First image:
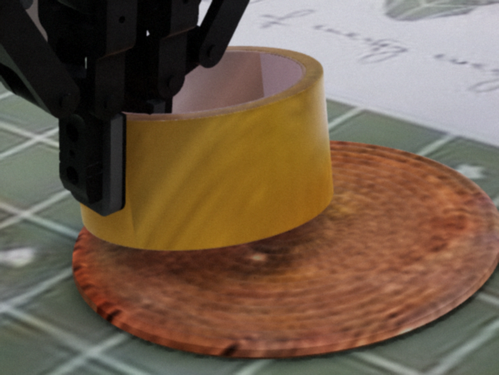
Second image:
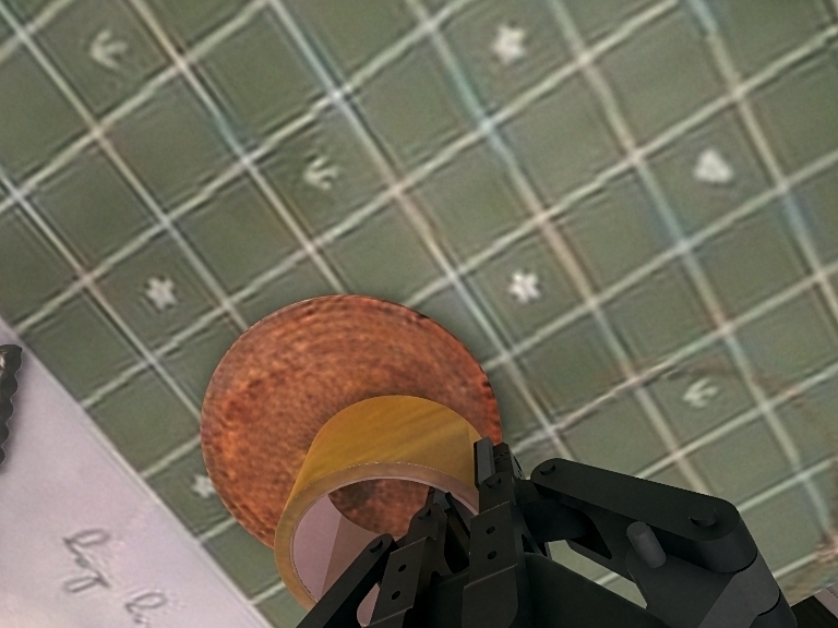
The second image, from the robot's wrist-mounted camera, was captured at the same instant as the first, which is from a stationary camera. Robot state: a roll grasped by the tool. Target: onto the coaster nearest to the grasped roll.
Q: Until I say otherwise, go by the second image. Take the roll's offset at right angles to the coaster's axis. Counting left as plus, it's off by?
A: -26.9 mm
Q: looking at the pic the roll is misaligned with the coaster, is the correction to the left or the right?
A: to the left
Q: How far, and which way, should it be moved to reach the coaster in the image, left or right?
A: 26.9 mm left
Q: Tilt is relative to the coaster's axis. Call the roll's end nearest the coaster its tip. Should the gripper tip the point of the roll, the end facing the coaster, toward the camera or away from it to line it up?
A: Away from it
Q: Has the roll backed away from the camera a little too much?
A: Yes
